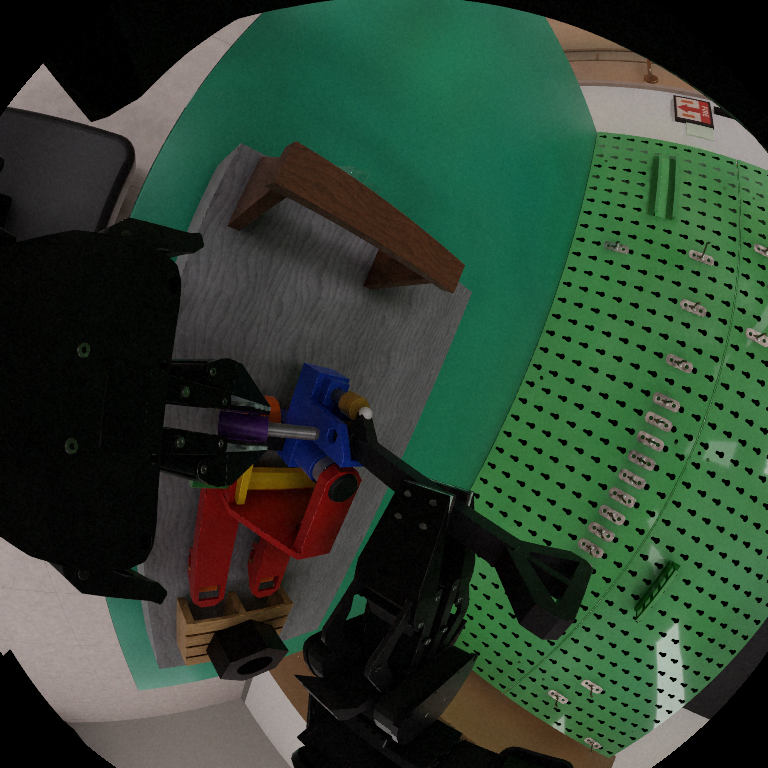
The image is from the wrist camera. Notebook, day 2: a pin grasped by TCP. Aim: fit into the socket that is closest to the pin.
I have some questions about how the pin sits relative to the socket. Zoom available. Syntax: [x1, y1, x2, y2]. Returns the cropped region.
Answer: [260, 390, 360, 490]
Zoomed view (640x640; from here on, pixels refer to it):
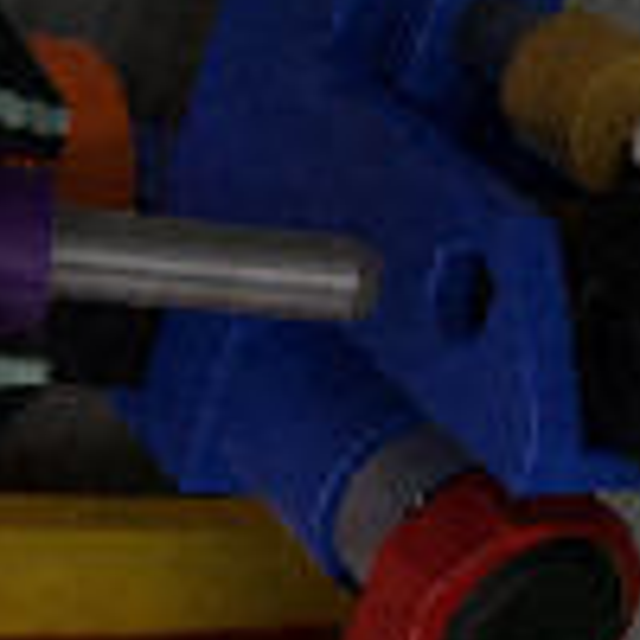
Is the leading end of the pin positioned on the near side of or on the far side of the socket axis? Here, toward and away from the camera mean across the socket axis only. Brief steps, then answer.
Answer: Leading end at [373, 281], socket at [459, 292]
Gap along the axis ≈ 4.5 mm
Pushed straight in, it lands at [412, 284]
Its miss has a component of 47.6 px to the far side
Scale that way ≈ 6.56 px/mm
Offset = 47.6 / 6.56 = 7.3 mm
Answer: Far side
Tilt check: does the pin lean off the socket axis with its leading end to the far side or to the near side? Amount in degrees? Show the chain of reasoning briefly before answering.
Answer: If it were straight, the pin would be seen about 55° from end-on
It's seen about 77° from end-on
Its tail end leans 77 - 55 = 22° to the far side, so its leading end points to the near side
Answer: Near side, 22°
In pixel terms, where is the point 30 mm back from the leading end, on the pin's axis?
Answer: [49, 250]
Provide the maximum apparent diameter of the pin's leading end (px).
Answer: 78 px
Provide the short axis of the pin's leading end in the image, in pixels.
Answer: 18 px
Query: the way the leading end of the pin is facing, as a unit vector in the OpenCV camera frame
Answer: [0.91, 0.13, 0.40]
